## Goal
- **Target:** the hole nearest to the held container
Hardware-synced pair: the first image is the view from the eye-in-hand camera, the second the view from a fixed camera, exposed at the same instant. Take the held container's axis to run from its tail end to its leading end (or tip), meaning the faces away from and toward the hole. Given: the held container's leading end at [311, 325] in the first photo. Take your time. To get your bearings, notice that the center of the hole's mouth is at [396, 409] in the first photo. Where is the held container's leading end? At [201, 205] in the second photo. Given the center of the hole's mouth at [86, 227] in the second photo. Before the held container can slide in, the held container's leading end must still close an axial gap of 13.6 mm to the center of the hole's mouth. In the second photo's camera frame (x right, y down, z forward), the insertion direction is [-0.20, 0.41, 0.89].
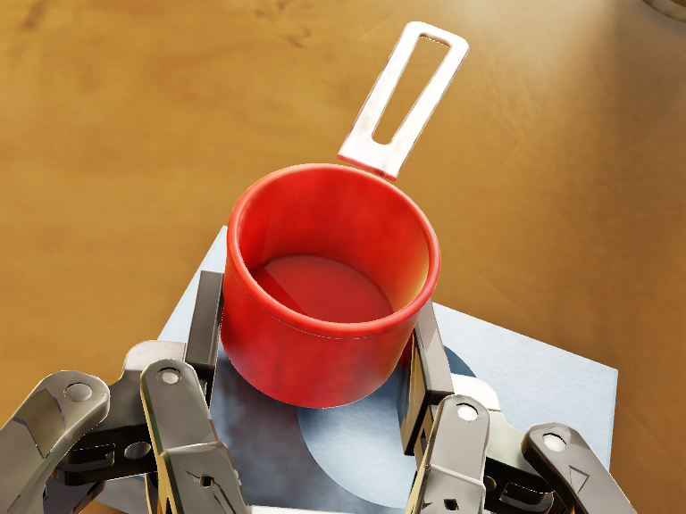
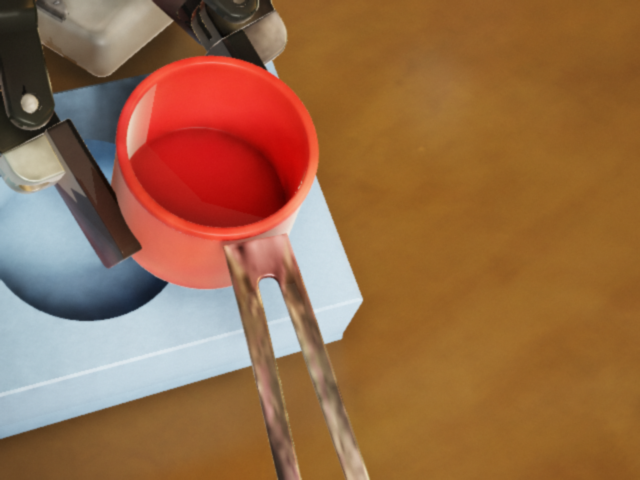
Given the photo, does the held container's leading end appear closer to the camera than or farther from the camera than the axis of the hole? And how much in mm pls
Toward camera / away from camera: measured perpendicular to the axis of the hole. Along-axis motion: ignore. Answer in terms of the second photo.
7.2 mm farther
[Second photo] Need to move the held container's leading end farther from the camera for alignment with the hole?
no
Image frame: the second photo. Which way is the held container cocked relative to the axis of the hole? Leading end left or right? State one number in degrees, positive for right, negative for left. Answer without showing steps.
0
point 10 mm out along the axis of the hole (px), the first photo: [404, 392]
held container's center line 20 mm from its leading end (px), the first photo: [324, 281]
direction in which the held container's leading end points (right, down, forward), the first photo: [-0.19, 0.61, 0.77]
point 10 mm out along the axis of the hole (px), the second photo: [88, 211]
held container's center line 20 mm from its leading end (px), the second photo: [210, 172]
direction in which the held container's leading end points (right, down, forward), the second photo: [-0.19, 0.40, 0.90]
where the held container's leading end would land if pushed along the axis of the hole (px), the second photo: [195, 226]
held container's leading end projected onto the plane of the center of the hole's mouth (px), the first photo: [304, 351]
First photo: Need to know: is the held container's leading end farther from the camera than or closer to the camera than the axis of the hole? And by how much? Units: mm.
6.8 mm farther
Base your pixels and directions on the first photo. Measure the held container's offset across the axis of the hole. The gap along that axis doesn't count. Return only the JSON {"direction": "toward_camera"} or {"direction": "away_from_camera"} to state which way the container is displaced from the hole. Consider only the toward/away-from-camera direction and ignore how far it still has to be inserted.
{"direction": "away_from_camera"}
